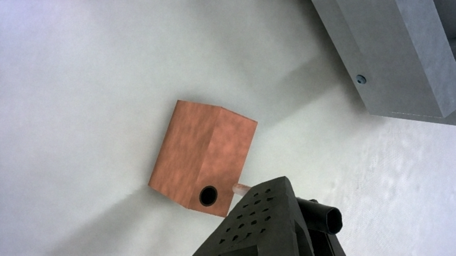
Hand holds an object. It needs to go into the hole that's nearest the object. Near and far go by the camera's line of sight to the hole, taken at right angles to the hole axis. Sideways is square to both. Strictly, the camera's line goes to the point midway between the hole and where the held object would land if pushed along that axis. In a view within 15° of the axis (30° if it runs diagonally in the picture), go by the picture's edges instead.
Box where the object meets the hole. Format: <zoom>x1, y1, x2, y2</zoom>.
<zoom>160, 150, 260, 250</zoom>
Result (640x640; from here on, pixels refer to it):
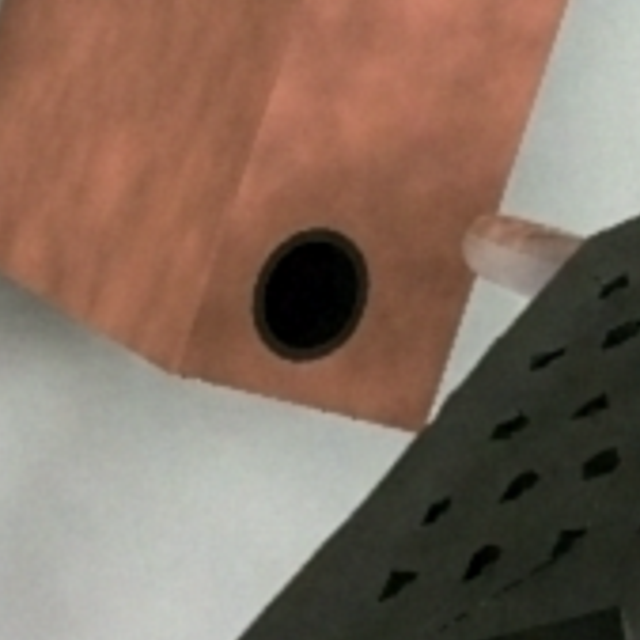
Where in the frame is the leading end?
(481, 243)
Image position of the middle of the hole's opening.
(311, 295)
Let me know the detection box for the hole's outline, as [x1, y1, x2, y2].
[263, 241, 358, 349]
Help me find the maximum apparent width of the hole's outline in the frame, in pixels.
112
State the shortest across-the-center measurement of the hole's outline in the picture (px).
90
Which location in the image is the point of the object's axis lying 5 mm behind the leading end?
(538, 259)
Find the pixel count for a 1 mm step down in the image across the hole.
18.1
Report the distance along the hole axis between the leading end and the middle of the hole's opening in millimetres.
9.8 mm
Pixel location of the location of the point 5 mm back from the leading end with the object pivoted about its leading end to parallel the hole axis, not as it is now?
(533, 265)
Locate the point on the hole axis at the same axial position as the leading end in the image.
(403, 342)
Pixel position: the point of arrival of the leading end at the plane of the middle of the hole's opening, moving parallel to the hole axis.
(386, 202)
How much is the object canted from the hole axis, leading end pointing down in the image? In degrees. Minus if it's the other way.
5
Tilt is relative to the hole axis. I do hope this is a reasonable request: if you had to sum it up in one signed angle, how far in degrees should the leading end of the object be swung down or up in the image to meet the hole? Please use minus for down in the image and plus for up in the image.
+5°
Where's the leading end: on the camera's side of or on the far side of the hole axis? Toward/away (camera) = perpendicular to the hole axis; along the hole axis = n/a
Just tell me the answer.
far side
